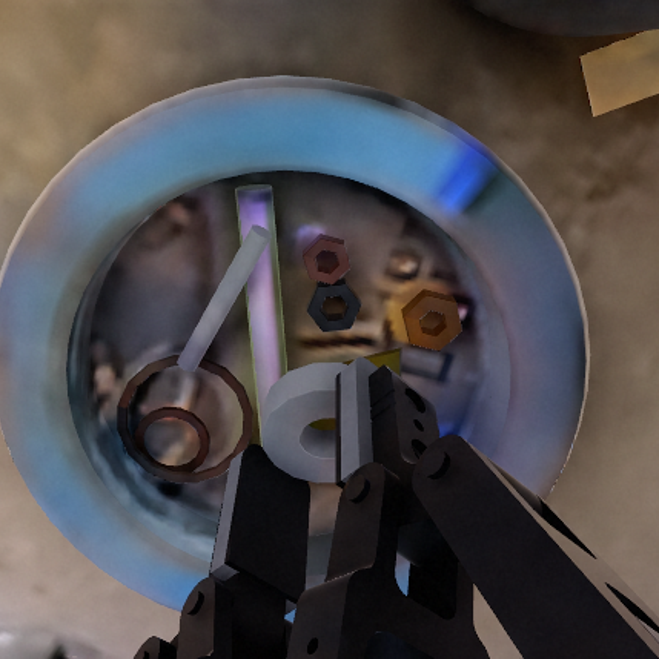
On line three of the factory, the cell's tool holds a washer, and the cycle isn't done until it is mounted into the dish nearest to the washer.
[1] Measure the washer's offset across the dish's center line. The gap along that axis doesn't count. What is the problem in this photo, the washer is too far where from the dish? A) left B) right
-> B

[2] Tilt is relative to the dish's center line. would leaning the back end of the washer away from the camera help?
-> no
